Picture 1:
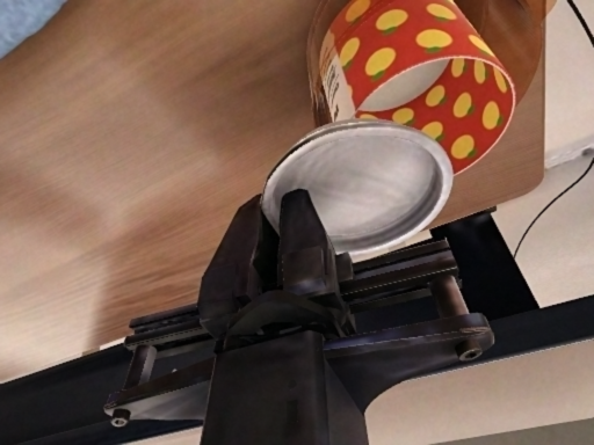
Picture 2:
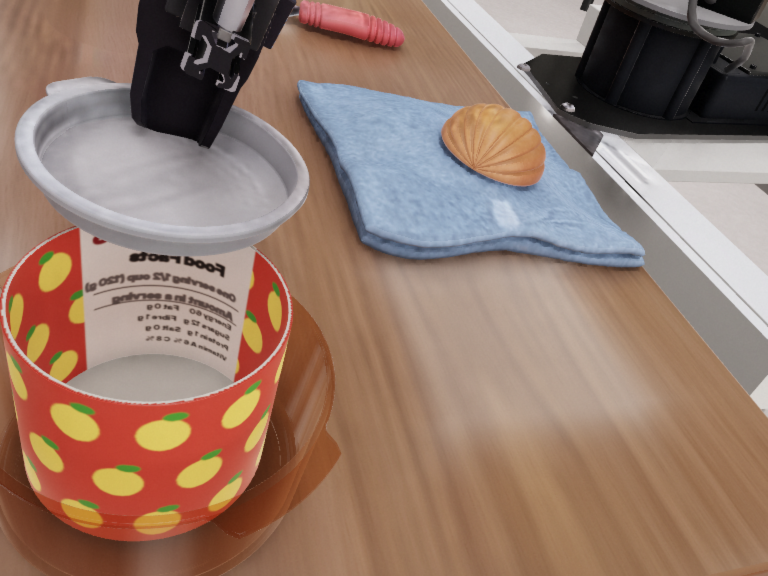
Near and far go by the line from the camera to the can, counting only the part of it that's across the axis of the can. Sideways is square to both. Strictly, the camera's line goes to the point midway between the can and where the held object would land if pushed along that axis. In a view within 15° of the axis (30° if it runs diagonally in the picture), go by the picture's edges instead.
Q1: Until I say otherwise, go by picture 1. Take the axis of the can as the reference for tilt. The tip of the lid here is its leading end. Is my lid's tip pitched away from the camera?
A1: Yes.
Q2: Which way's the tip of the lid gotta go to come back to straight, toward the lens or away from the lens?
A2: Toward
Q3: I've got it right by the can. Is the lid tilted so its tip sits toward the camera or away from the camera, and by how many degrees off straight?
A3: Tip away from the camera, 3°
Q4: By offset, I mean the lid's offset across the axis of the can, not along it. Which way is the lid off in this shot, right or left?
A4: It's off to the left.
